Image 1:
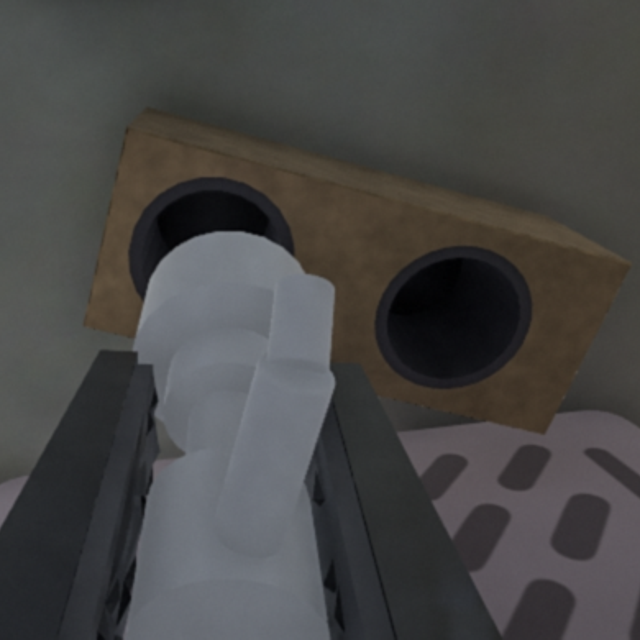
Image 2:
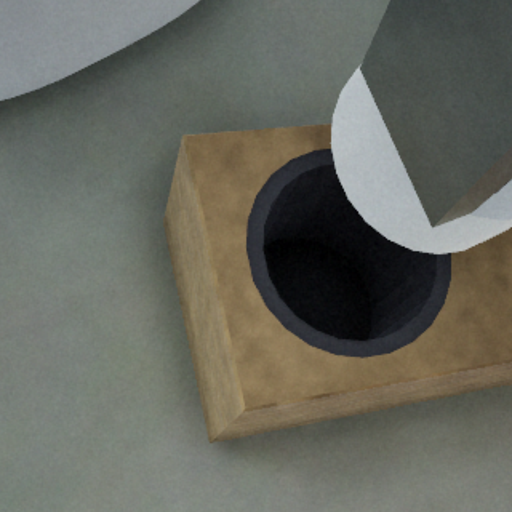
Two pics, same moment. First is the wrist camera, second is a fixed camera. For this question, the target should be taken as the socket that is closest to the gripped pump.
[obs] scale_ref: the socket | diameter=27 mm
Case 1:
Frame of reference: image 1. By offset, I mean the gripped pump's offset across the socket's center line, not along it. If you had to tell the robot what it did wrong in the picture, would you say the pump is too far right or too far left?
I'd say it's too far right.

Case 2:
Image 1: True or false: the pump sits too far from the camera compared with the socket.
False

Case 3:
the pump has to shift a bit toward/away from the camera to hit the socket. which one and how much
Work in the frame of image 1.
away, 2.1 mm

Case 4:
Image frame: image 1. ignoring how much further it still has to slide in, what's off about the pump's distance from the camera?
it's too close

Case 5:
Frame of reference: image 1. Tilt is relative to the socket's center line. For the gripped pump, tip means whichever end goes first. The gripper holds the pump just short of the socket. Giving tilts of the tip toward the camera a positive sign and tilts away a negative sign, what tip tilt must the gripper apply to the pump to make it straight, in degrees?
-4.7°
